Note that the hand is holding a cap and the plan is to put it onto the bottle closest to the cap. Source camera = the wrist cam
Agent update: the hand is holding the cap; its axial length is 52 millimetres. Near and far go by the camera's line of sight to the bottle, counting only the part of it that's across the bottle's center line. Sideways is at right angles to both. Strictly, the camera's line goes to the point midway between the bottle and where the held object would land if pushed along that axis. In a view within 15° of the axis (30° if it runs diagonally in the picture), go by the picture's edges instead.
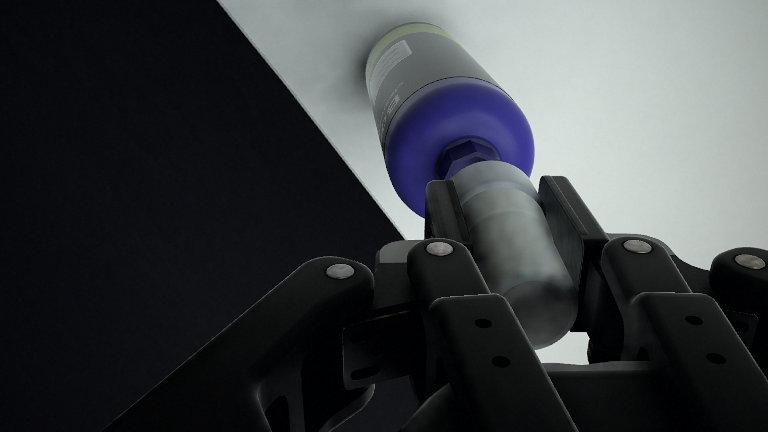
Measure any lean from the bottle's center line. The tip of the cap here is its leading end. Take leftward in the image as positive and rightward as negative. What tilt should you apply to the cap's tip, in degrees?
3°
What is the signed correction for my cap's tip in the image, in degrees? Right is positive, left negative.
-3°
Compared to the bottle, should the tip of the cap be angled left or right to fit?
Left.
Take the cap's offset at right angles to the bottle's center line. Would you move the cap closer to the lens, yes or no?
No
